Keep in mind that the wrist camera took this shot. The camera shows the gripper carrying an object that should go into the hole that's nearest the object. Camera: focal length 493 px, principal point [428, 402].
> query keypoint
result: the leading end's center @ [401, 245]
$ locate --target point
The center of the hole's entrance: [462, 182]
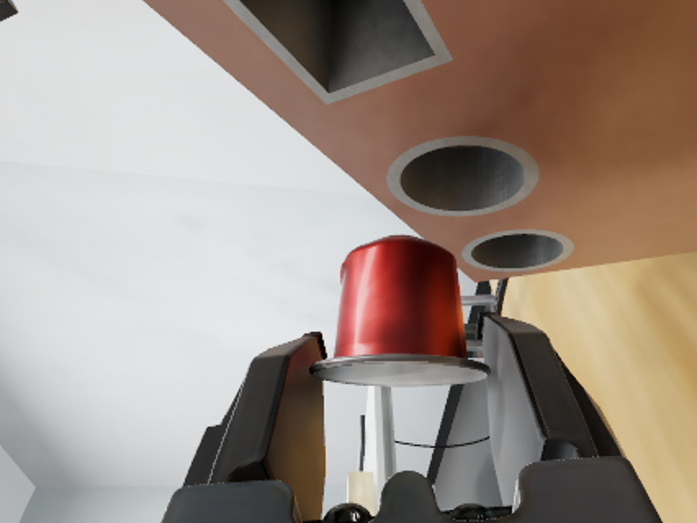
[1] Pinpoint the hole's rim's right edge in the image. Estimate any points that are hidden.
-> [524, 182]

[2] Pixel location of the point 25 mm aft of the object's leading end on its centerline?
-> [400, 362]

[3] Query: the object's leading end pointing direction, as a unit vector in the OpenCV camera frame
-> [0.00, -1.00, 0.08]

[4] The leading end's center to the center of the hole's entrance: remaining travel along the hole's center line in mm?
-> 17 mm

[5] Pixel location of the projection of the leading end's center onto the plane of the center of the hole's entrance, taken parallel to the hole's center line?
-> [402, 166]

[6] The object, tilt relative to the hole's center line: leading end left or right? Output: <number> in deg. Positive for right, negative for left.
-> 0

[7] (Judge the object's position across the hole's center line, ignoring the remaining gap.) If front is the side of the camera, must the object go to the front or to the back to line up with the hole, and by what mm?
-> To the back, 6 mm.

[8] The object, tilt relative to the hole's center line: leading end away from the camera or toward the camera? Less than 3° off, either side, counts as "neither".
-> neither

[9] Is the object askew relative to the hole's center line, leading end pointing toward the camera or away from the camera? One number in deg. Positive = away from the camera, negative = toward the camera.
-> 0

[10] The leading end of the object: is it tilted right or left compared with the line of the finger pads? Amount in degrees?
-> right, 4°
